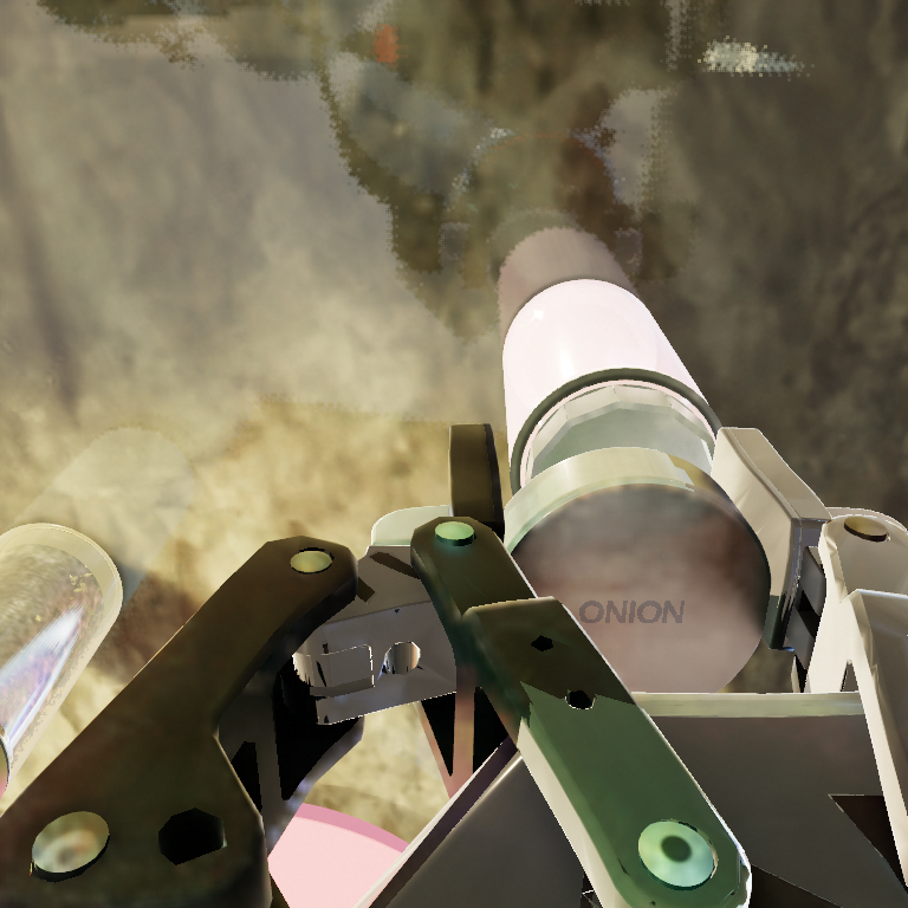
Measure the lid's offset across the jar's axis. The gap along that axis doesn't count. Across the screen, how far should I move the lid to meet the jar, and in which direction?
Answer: 5.6 mm to the right
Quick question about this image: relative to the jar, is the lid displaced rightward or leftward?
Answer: It's displaced leftward.
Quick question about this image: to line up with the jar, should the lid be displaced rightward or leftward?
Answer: It should be displaced rightward.
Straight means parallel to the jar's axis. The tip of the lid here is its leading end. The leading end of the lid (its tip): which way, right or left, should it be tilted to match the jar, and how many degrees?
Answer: Right, 3.7°
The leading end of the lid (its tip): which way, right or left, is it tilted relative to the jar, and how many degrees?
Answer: Left, 3.7°
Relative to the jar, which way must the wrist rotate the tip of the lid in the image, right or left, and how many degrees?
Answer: Right, 3.7 degrees
